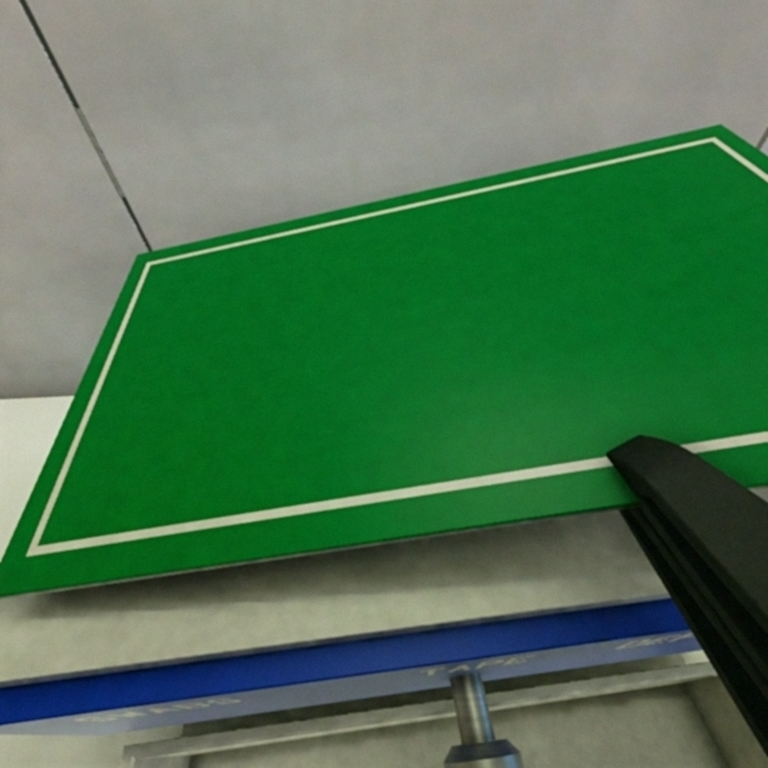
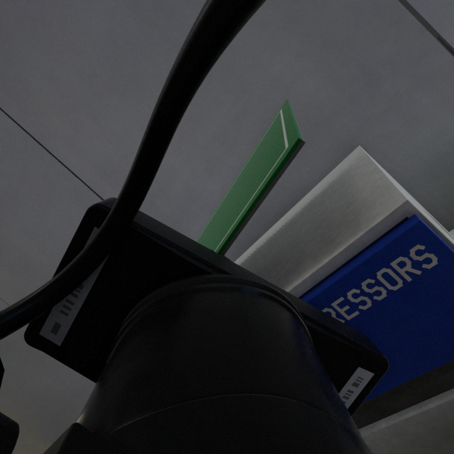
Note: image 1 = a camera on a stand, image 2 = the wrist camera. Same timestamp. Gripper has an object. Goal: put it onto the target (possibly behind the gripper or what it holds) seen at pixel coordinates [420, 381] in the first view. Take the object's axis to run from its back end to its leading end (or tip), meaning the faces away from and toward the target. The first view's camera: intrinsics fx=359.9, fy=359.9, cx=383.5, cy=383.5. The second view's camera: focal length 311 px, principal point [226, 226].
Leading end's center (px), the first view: [440, 313]
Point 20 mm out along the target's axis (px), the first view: [422, 343]
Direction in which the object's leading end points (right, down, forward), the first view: [0.17, 0.54, 0.83]
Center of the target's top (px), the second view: [245, 276]
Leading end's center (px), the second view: [207, 247]
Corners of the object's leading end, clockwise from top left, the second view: [290, 101], [306, 142], [125, 391], [169, 288]
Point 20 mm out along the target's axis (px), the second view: [227, 260]
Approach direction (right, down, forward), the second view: [0.74, 0.67, 0.06]
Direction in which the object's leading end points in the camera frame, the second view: [0.86, 0.49, 0.15]
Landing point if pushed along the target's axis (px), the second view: [244, 281]
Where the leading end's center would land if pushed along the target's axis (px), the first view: [432, 400]

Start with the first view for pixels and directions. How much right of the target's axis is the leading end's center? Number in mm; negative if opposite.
+5.2

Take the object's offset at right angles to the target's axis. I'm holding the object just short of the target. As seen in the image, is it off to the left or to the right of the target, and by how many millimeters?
To the right, 5.2 mm

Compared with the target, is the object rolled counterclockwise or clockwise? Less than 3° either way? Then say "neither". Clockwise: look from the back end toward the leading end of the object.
neither

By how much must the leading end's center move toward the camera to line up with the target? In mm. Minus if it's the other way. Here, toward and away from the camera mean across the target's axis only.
-9.8

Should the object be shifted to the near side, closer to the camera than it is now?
No

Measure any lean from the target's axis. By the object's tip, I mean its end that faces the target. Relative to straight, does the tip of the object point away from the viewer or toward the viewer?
away

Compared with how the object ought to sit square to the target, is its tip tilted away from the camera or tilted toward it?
Away from the camera

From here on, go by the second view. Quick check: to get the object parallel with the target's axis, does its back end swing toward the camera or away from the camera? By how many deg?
Away, 4°

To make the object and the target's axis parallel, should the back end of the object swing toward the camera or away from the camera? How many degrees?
Away, 4°
